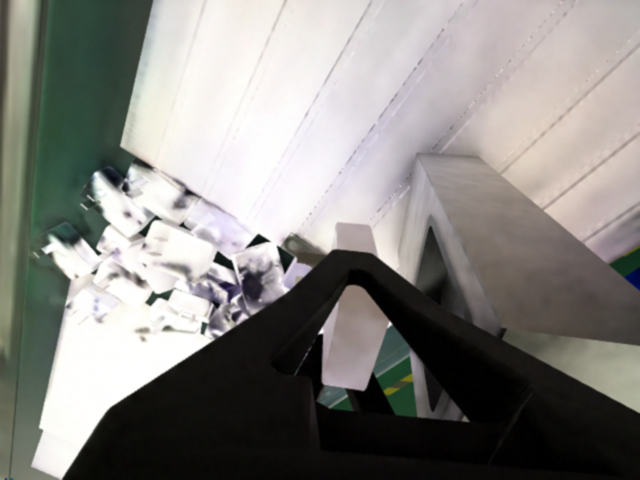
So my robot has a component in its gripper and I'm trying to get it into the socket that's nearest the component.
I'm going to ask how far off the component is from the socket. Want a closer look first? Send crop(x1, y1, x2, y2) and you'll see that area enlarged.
crop(210, 90, 590, 470)
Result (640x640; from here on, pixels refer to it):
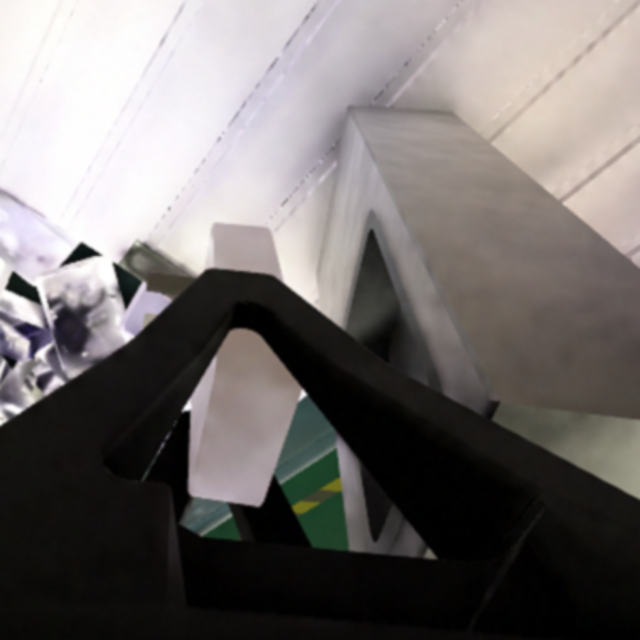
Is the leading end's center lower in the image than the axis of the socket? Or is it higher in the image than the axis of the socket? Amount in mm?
higher, 1 mm
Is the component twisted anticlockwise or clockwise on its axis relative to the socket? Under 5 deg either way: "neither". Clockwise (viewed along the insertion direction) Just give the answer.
neither
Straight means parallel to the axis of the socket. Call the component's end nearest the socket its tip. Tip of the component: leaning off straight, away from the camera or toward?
Away
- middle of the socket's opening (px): (371, 365)
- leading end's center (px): (265, 350)
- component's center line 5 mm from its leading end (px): (243, 347)
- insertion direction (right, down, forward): [0.99, 0.10, -0.13]
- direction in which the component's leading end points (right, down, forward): [0.99, 0.13, 0.03]
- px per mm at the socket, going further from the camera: 1.2
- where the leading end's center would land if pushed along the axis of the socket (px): (371, 363)
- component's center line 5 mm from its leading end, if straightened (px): (243, 347)
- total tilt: 10 deg
